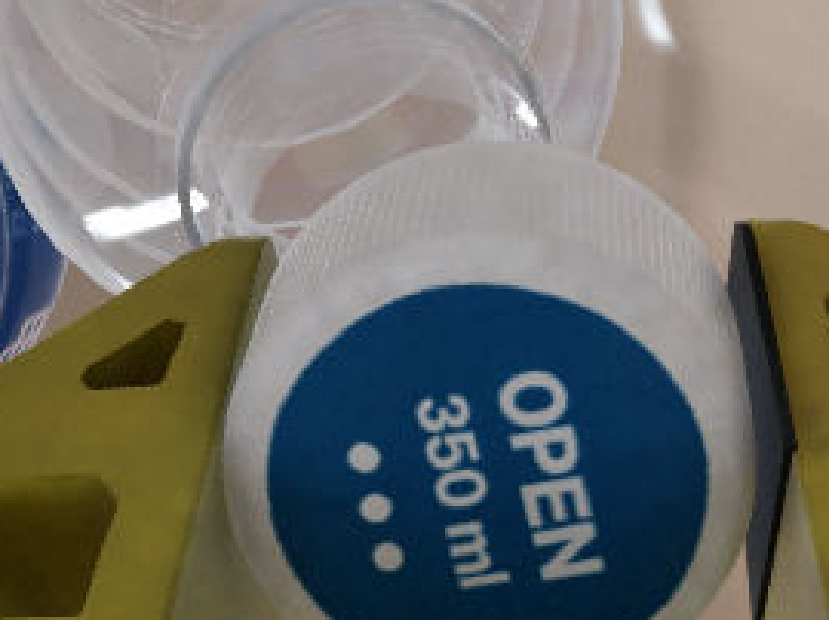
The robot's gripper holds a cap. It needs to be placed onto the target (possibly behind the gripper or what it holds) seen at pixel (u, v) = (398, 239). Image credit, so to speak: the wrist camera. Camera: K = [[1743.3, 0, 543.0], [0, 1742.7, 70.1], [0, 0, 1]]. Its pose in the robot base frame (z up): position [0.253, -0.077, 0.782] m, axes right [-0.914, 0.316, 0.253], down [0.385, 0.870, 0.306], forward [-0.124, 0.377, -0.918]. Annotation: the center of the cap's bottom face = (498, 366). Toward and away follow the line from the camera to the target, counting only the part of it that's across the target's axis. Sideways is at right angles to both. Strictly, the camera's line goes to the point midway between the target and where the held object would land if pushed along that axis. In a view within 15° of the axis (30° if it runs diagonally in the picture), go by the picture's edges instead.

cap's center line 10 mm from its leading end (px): (491, 445)
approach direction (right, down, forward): [-0.25, -0.31, 0.92]
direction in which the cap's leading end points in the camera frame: [0.01, -0.29, 0.96]
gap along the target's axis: 20.2 mm
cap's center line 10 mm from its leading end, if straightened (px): (537, 446)
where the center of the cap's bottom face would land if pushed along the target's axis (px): (435, 240)
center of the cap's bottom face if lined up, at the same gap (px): (455, 367)
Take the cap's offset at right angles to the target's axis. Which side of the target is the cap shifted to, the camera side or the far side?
The far side, 1.3 mm.
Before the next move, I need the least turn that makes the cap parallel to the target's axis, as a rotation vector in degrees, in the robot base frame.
[-6, -14, 0]
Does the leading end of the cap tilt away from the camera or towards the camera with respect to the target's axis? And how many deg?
away, 7°
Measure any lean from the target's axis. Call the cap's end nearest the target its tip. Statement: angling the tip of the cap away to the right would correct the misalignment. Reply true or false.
false
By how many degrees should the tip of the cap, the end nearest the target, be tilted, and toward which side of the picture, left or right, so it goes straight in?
14° to the left
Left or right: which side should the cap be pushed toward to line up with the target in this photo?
left
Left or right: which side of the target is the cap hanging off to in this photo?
right
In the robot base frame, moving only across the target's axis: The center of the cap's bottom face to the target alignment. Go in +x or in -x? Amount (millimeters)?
+x, 2.5 mm
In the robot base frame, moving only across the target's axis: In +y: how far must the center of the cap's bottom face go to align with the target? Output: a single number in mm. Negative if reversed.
-1.2
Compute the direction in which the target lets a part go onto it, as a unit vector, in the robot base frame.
[0.00, 0.00, -1.00]
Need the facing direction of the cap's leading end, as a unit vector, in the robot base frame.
[-0.24, 0.11, -0.96]
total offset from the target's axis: 2.8 mm
